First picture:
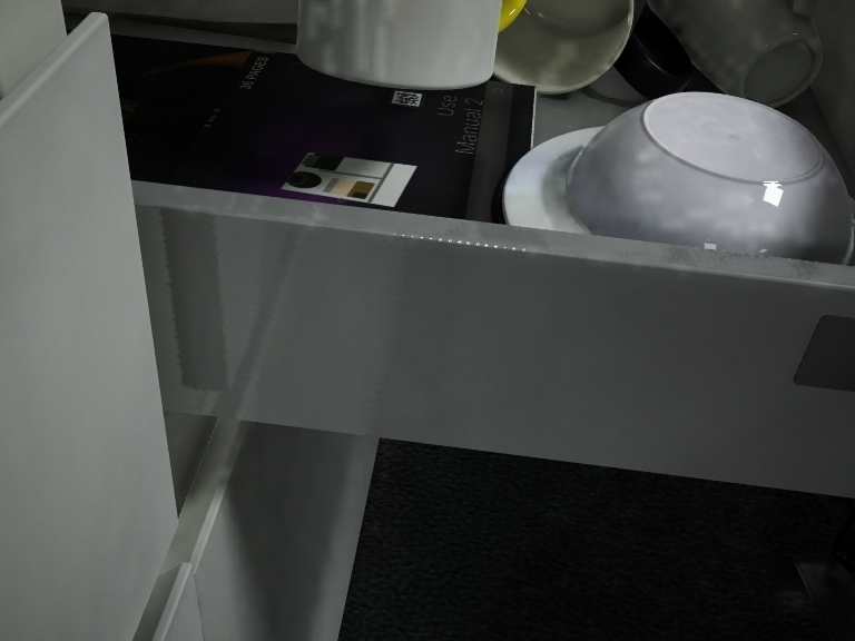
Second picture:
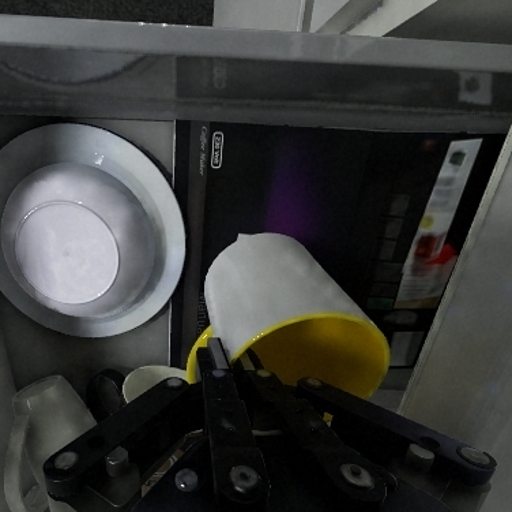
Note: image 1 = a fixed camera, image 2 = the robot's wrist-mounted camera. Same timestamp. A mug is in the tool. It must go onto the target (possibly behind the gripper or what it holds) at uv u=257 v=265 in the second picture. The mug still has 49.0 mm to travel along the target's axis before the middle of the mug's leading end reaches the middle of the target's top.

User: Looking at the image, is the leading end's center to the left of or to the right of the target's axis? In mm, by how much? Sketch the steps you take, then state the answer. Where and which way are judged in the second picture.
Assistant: Leading end at (258, 284), target at (257, 265)
Gap along the axis ≈ 49.0 mm
Pushed straight on, it lands at (241, 268)
Its miss has a component of 15.1 px to the left
Scale that way ≈ 1.12 px/mm
Offset = 15.1 / 1.12 = 13.5 mm
=> Left, 13.5 mm
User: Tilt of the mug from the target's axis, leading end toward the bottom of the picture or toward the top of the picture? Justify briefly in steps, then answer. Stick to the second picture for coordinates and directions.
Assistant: Leading end at (258, 284)
50 mm back along its center line: (277, 325)
If it were straight, that would be at (282, 310)
The difference has a component of 16.4 px toward the bottom of the picture
At about 1.55 px/mm, that's 16.4 / 1.55 = 10.6 mm
Its rear end leans asin(10.6 / 50) = 12° that way, so its leading end points toward the top of the picture
=> Up
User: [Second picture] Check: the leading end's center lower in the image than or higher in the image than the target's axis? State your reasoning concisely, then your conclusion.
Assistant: Leading end at (258, 284), target at (257, 265)
Gap along the axis ≈ 49.0 mm
Pushed straight on, it lands at (241, 268)
Its miss has a component of 2.5 px toward the bottom of the picture
Scale that way ≈ 1.13 px/mm
Offset = 2.5 / 1.13 = 2.2 mm
=> Lower
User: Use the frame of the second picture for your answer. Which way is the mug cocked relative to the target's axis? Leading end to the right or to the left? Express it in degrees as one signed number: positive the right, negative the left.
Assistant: +1
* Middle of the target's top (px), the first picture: (358, 169)
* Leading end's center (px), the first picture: (394, 65)
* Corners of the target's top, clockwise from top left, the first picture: (251, 51), (537, 86), (520, 347), (96, 290)
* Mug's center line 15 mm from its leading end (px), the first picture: (398, 27)
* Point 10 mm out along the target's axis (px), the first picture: (358, 149)
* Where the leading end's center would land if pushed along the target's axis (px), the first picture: (389, 169)
